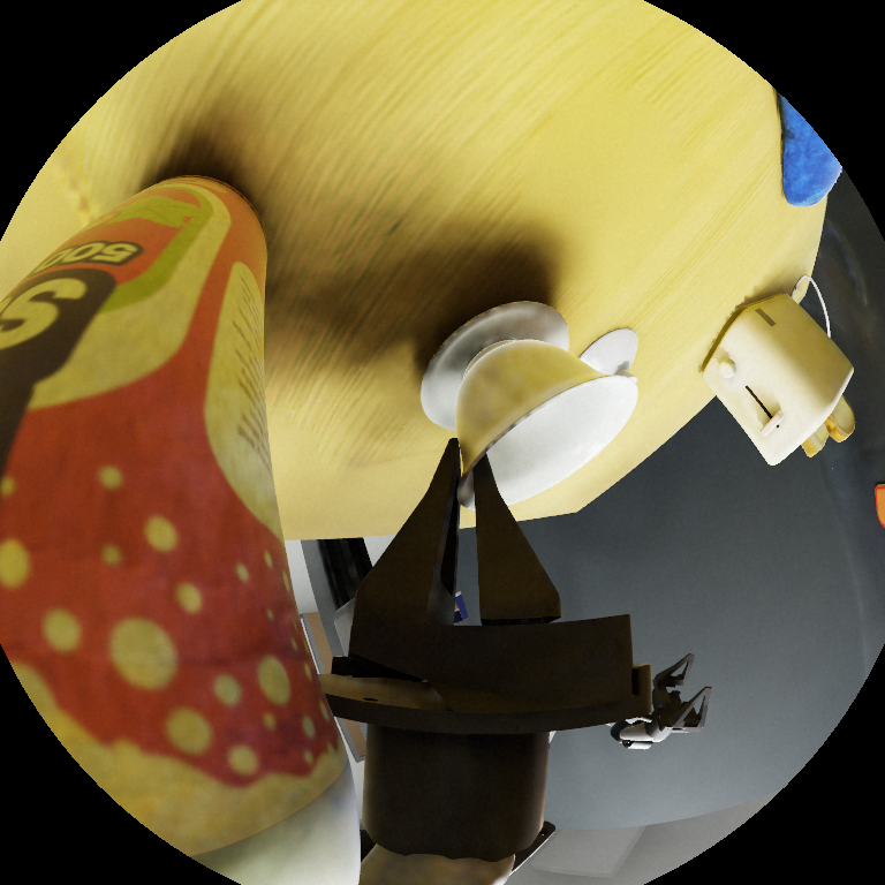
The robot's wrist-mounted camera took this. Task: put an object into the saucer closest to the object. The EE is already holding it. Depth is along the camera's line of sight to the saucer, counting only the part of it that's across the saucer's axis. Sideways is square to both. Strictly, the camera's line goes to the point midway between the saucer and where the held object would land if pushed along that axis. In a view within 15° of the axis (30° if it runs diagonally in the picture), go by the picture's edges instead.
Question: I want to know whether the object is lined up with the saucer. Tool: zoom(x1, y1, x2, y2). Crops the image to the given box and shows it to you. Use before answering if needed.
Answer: zoom(300, 140, 630, 470)
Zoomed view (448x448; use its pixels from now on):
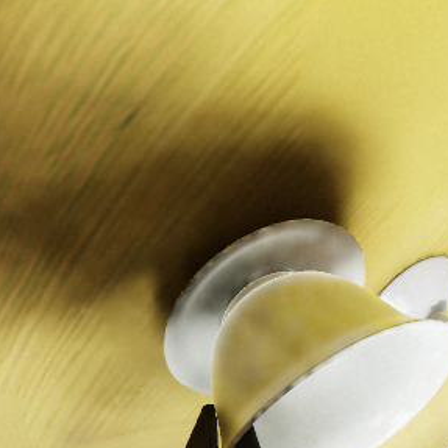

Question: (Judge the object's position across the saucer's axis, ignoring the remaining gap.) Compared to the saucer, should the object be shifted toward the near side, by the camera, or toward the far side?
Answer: Toward the far side, 17.5 mm.

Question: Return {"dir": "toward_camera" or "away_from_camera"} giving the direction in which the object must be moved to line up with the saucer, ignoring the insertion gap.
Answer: {"dir": "away_from_camera"}

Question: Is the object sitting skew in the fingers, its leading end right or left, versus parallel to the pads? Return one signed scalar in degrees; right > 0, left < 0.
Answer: -25

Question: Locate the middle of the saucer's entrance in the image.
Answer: x=273, y=318

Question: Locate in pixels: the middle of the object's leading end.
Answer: x=266, y=311

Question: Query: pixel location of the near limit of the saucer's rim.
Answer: x=228, y=257

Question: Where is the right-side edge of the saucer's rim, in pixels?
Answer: x=358, y=258

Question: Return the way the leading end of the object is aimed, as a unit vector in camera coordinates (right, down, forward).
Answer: [-0.38, -0.78, 0.50]

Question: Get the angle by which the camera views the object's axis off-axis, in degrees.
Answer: 54°

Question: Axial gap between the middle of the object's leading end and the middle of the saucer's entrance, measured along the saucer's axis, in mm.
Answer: 8.0 mm

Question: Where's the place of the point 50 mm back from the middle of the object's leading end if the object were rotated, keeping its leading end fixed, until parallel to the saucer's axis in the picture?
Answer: x=342, y=420

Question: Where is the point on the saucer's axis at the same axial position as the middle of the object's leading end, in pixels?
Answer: x=283, y=332

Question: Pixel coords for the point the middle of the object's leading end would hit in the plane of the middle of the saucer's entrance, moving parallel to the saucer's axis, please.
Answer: x=256, y=297

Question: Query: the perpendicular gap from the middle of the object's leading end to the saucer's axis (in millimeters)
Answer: 17.5 mm
